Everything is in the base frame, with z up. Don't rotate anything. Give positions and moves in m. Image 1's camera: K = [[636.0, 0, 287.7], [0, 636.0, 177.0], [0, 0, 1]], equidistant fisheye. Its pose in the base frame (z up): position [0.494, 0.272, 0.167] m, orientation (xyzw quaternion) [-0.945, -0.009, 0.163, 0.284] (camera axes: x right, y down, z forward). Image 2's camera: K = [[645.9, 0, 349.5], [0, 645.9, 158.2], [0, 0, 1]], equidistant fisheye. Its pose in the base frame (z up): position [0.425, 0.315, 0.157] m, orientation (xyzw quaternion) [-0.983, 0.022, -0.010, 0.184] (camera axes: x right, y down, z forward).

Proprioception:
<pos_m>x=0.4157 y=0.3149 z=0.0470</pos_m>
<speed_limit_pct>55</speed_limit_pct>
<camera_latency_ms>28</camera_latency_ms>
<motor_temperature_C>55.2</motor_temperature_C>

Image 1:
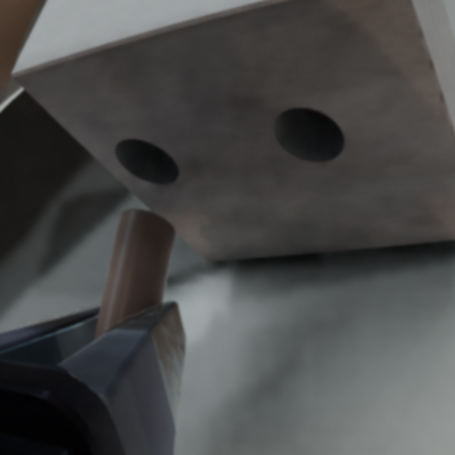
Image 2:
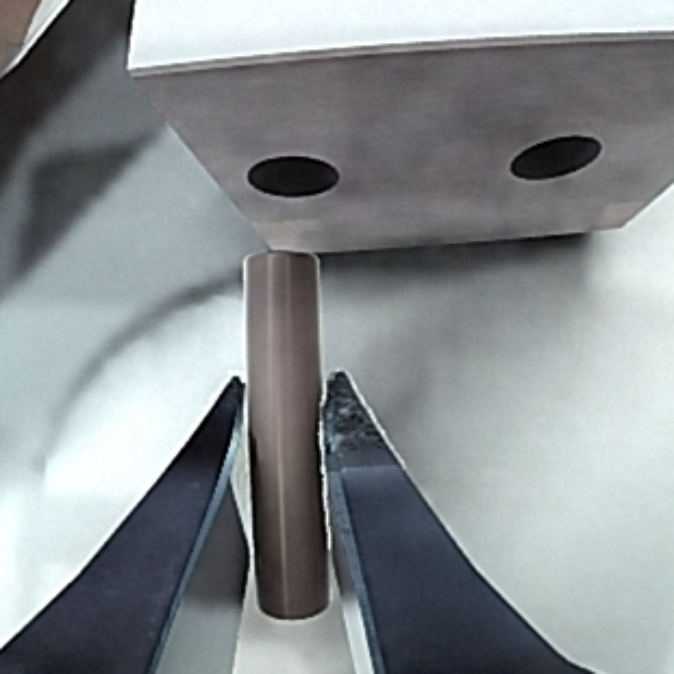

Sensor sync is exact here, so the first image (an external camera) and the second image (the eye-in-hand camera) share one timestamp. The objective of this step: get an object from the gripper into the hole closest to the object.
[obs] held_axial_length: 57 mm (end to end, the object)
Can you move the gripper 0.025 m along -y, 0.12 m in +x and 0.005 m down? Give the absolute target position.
x=0.5357 y=0.2899 z=0.0420

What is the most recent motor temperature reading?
55.2 C

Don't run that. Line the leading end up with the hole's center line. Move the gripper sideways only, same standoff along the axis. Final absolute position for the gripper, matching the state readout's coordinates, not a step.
x=0.4185 y=0.3149 z=0.0575
